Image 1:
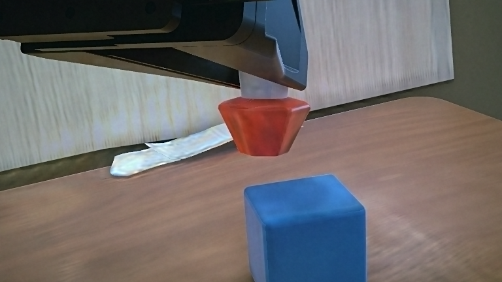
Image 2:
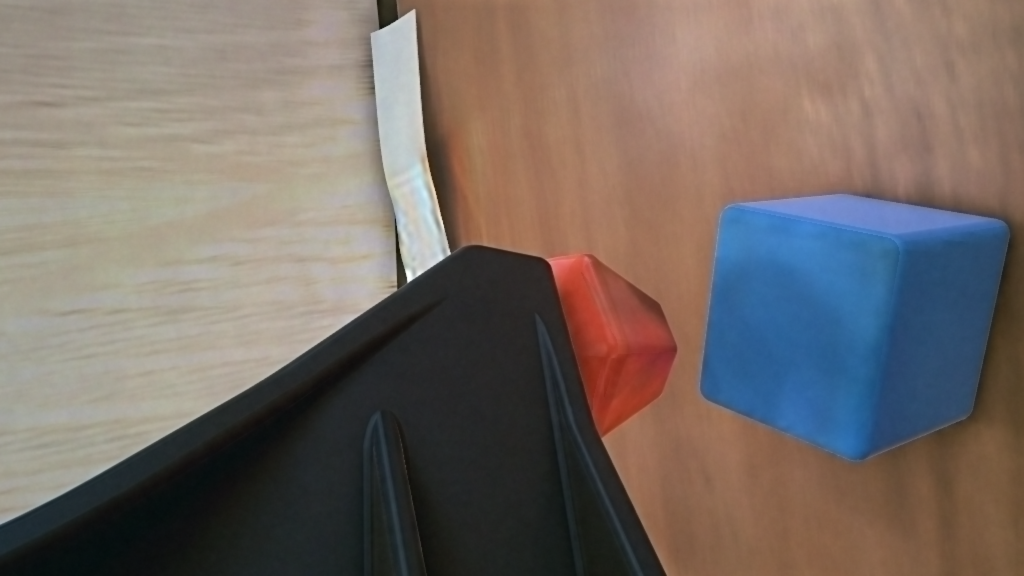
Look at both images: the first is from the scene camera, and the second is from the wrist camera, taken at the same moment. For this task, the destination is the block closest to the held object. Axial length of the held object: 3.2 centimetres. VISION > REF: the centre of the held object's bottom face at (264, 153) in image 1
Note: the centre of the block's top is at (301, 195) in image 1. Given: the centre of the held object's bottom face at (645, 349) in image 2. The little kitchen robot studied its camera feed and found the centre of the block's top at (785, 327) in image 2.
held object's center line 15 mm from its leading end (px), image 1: (264, 105)
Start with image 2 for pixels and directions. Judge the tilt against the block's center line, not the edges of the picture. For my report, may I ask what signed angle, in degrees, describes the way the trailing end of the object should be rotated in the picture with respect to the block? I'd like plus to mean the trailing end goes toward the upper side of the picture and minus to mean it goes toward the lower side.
-10.2°
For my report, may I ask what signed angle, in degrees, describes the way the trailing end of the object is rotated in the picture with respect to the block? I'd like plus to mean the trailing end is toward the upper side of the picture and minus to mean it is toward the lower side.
+10.2°
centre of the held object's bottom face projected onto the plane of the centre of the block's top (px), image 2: (684, 340)
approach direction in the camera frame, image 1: [0.07, 0.94, 0.34]
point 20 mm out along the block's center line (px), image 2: (687, 350)
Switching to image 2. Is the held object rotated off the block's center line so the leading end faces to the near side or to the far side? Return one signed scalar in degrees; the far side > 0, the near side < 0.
-6.5
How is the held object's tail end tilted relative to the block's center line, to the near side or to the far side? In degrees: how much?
6.5° to the far side
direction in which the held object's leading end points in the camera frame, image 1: [0.00, 0.99, 0.15]
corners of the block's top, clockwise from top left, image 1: (242, 185), (334, 171), (367, 207), (263, 224)
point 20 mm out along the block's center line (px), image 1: (298, 133)
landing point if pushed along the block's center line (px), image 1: (265, 178)
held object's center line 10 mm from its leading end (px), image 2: (588, 349)
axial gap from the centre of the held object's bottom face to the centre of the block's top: 8.6 mm
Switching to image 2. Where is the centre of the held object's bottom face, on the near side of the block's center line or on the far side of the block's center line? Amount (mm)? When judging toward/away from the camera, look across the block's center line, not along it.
18.5 mm to the far side
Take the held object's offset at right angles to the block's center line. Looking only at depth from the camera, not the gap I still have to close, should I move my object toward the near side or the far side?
Toward the near side.
